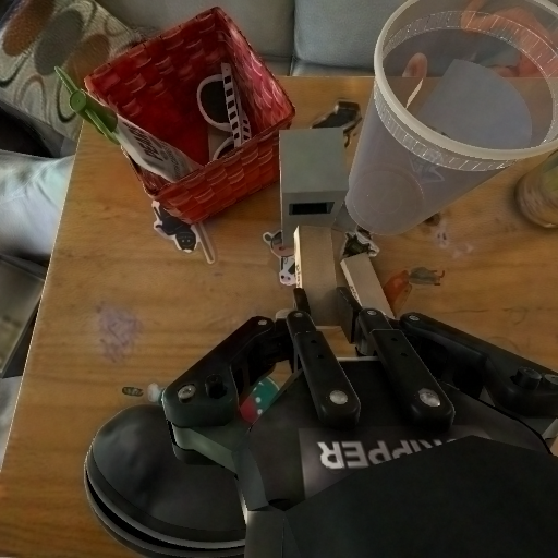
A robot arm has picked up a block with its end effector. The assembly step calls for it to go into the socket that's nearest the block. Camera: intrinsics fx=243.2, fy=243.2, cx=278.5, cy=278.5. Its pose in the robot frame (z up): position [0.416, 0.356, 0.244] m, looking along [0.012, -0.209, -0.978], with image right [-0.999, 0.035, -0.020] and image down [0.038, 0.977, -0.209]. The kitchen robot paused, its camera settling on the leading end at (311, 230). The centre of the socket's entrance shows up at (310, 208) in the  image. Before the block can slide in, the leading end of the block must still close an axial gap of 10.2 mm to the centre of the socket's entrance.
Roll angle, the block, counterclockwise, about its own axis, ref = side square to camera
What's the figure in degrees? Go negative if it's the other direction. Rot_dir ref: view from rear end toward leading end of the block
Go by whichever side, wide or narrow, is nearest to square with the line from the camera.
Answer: -20
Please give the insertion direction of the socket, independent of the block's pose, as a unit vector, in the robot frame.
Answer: [0.00, -1.00, 0.00]
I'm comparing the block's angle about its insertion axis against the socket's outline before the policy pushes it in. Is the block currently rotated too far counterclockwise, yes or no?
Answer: No.
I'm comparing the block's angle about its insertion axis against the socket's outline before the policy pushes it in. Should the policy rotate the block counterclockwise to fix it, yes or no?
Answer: Yes.
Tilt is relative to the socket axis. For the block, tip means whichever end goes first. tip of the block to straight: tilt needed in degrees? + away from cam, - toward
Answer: -8°
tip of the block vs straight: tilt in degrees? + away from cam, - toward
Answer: +8°
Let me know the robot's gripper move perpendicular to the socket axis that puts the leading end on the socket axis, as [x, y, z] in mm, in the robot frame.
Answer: [1.8, 0.0, 15.3]
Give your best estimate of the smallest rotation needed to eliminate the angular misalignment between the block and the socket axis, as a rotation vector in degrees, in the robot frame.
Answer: [-8, 0, 1]
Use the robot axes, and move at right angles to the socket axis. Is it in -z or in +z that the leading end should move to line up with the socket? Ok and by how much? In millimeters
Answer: +z, 15.3 mm
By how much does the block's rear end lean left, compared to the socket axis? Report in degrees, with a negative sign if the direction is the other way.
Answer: 0
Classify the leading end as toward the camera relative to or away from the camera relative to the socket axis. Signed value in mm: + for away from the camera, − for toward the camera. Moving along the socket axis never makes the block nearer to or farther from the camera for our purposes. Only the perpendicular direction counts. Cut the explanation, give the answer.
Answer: 15.4
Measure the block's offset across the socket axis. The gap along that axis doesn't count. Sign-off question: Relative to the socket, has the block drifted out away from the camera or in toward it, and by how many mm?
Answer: Out away from the camera, 15.4 mm
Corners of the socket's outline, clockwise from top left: (293, 204), (330, 202), (327, 212), (292, 214)
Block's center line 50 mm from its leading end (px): (316, 292)
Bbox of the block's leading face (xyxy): [293, 224, 330, 236]
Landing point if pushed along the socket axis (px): (310, 218)
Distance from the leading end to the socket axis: 15.4 mm
